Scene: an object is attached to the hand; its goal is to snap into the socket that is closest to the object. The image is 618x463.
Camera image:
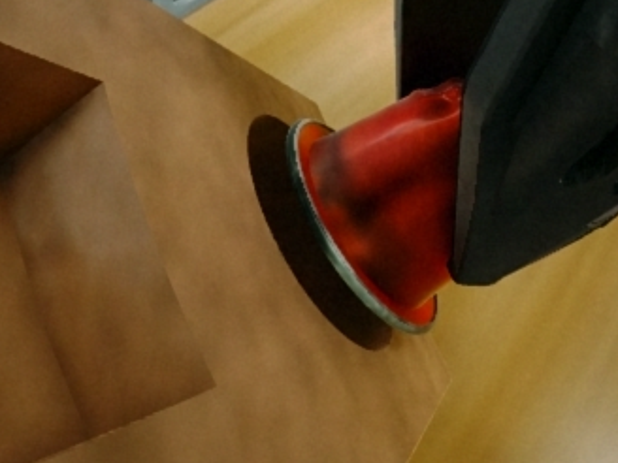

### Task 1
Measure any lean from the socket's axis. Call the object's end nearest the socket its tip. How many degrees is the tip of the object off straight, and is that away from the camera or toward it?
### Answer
4°, away from the camera

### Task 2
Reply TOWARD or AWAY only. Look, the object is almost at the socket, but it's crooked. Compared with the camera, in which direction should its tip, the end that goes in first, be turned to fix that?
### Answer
TOWARD

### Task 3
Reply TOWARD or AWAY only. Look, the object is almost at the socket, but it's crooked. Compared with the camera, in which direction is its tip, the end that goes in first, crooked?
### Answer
AWAY

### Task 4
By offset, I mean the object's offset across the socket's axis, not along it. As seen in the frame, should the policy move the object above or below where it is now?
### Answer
Above

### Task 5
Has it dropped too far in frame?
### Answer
Yes

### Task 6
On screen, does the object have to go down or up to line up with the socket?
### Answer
Up

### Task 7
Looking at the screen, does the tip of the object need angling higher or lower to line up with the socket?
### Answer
Higher

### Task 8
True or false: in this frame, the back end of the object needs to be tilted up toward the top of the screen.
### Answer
False

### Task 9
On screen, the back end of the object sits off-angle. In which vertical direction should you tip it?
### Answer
Down

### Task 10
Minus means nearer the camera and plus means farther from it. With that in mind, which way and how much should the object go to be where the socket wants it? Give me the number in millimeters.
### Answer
-2.5 mm

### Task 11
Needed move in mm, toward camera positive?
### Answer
2.5 mm

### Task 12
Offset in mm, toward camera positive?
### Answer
-2.5 mm
